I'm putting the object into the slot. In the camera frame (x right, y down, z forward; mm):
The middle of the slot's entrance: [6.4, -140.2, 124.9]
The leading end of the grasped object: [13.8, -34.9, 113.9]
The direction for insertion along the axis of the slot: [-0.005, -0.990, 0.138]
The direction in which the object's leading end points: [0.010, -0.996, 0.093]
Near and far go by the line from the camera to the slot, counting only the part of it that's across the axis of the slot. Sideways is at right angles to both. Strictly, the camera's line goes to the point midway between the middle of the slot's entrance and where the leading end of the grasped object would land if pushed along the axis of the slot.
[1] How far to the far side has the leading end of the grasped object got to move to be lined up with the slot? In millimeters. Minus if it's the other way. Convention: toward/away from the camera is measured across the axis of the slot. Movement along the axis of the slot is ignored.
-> -4
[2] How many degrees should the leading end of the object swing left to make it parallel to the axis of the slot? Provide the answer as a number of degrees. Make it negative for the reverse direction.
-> 1
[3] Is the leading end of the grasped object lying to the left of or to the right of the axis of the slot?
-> right
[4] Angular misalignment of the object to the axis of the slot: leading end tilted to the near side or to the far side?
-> near side
